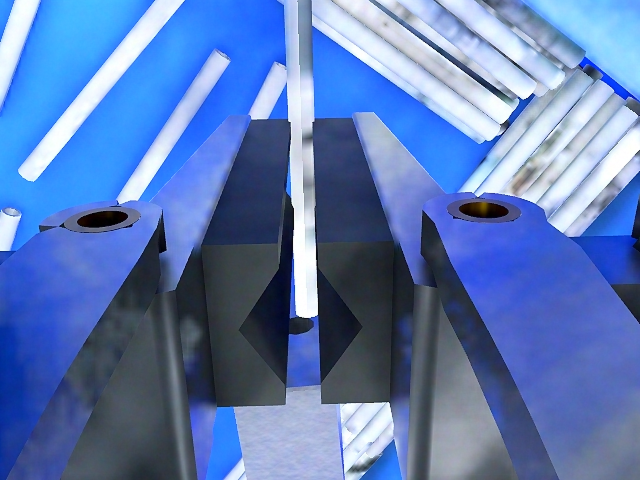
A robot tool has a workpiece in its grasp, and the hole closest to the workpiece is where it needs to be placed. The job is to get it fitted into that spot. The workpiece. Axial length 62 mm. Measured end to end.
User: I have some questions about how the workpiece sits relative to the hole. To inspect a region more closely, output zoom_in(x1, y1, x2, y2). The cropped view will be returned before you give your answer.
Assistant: zoom_in(220, 180, 440, 400)
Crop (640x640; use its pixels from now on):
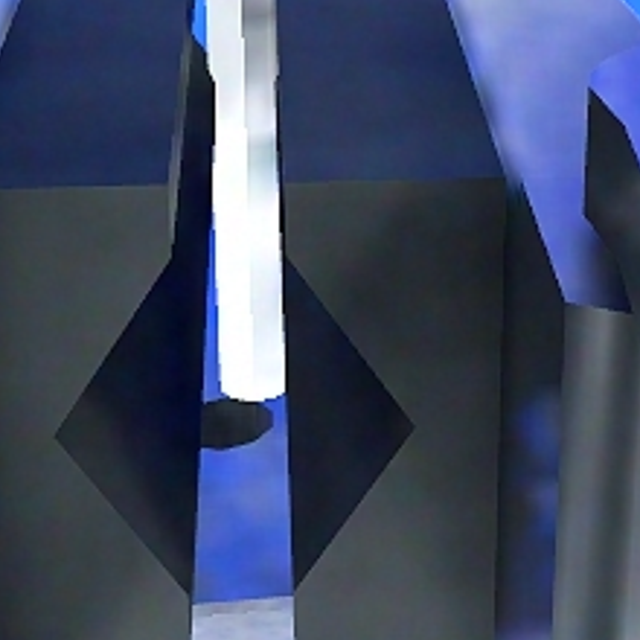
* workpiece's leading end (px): (254, 384)
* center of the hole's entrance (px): (223, 423)
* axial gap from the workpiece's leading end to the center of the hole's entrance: 3.2 mm
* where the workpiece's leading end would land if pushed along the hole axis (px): (259, 422)
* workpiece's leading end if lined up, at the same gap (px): (219, 385)
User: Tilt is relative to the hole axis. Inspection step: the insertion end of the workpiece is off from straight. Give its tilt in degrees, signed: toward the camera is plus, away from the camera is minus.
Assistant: 1.8°
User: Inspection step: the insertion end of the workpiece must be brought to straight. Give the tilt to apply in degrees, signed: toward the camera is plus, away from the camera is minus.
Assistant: -1.8°
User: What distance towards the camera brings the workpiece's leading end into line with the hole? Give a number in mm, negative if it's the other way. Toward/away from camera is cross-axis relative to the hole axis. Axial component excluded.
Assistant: -0.5
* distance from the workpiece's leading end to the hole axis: 2.6 mm
